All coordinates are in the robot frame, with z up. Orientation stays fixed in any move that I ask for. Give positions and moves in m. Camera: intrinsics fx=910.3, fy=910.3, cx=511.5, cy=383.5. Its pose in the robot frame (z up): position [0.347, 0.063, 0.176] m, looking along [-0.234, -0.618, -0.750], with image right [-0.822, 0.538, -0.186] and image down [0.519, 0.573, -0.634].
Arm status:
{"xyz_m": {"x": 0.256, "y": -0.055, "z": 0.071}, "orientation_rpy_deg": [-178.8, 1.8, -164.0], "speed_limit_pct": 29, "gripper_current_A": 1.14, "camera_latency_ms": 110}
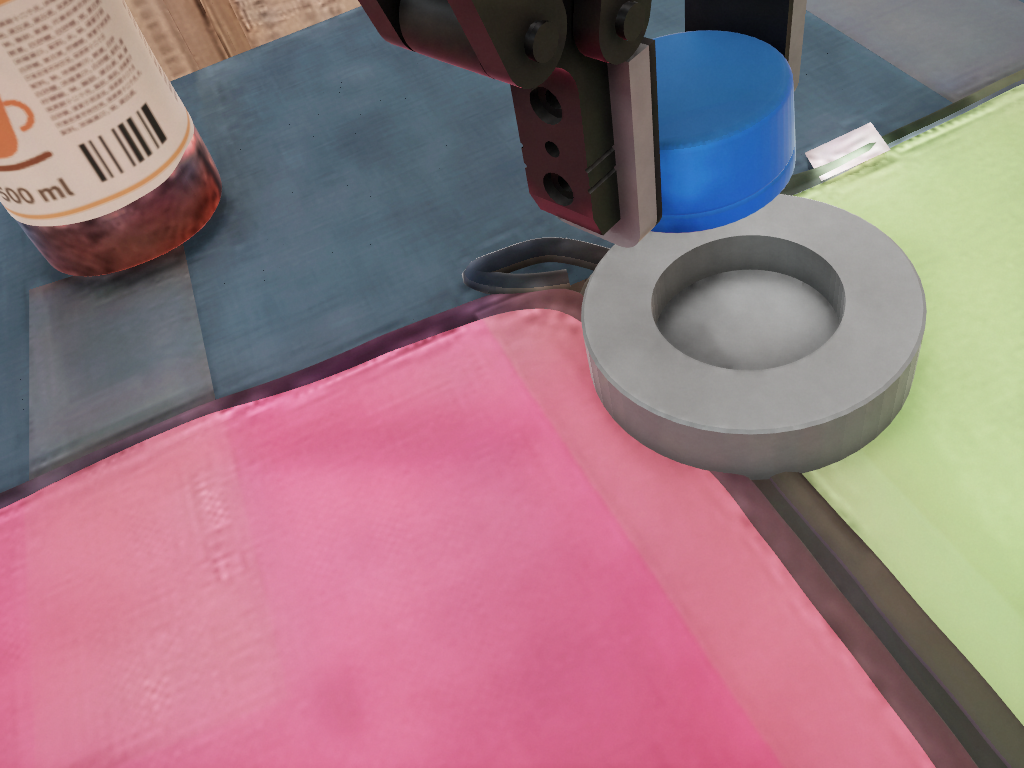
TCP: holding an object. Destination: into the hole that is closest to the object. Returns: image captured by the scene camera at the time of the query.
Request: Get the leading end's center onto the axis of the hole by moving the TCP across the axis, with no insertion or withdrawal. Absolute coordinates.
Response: {"x": 0.244, "y": -0.051, "z": 0.071}

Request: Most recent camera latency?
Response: 110 ms
